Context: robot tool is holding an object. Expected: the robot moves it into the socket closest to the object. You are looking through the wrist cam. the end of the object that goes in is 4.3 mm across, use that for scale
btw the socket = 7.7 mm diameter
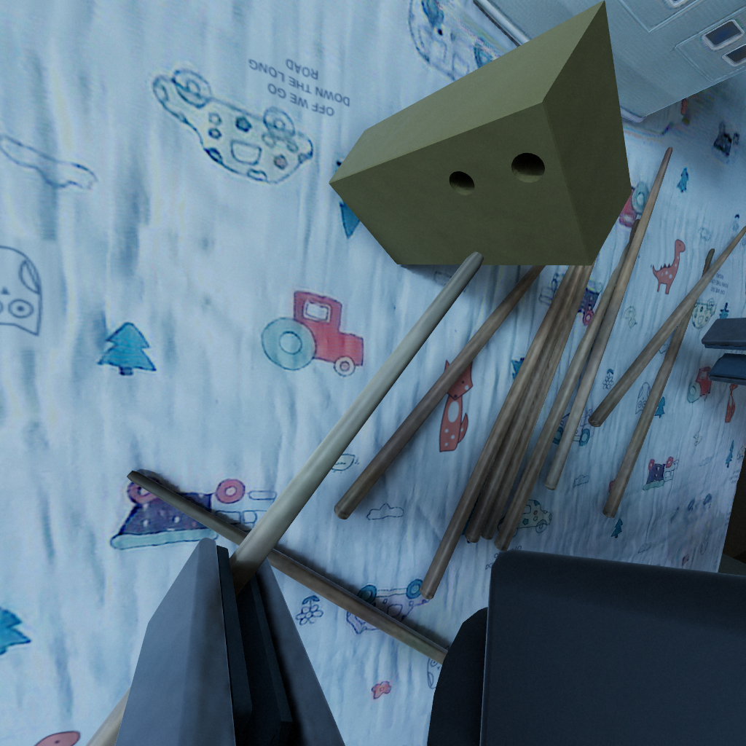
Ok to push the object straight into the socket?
Not yet. Tilt the object's back end 6° right and 10° towards the camera, pivoting on its leading end. Then slide it straight in.
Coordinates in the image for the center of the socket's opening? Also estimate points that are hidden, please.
(527, 168)
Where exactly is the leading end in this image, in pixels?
(478, 255)
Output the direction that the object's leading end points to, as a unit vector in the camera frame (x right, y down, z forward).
[0.60, -0.79, -0.07]
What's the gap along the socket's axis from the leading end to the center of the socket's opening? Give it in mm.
25 mm
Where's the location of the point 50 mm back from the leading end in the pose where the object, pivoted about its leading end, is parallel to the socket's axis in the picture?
(358, 455)
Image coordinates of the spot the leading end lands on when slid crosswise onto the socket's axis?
(475, 255)
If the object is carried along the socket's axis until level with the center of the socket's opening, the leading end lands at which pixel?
(531, 167)
